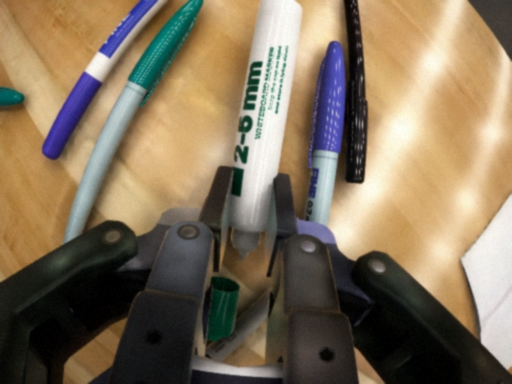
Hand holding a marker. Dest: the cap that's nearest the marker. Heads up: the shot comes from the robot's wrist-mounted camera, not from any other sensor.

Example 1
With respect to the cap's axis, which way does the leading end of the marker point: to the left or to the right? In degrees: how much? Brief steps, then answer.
Leading end at (242, 259)
50 mm back along its center line: (261, 139)
If it were straight, that would be at (272, 142)
The difference has a component of 11.8 px to the left
At about 2.55 px/mm, that's 11.8 / 2.55 = 4.6 mm
Its back end leans asin(4.6 / 50) = 5° that way, so its leading end points to the right
Answer: 5° right

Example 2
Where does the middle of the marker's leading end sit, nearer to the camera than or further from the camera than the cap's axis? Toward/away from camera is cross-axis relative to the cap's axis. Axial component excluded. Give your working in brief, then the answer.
Leading end at (242, 259), cap at (222, 284)
Gap along the axis ≈ 11.9 mm
Pushed straight in, it lands at (236, 284)
Its miss has a component of 3.1 px further from the camera
Scale that way ≈ 0.96 px/mm
Offset = 3.1 / 0.96 = 3.2 mm
Answer: further

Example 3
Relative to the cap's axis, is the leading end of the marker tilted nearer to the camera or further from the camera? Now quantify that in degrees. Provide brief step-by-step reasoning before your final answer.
If it were straight, the marker would be seen about 71° from end-on
It's seen about 64° from end-on
Its back end leans 71 - 64 = 7° nearer to the camera, so its leading end points further from the camera
Answer: 7° further

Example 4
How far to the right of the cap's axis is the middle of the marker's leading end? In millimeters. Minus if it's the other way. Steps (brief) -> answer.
Leading end at (242, 259), cap at (222, 284)
Gap along the axis ≈ 11.9 mm
Pushed straight in, it lands at (236, 284)
Its miss has a component of 13.4 px to the right
Scale that way ≈ 2.34 px/mm
Offset = 13.4 / 2.34 = 5.7 mm
Answer: 5.7

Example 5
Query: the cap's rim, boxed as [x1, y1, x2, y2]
[206, 276, 238, 292]

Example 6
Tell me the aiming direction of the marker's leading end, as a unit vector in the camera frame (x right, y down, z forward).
[-0.15, 0.97, 0.19]

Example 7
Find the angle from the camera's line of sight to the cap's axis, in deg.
65

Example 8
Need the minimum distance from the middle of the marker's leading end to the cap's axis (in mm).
6.6
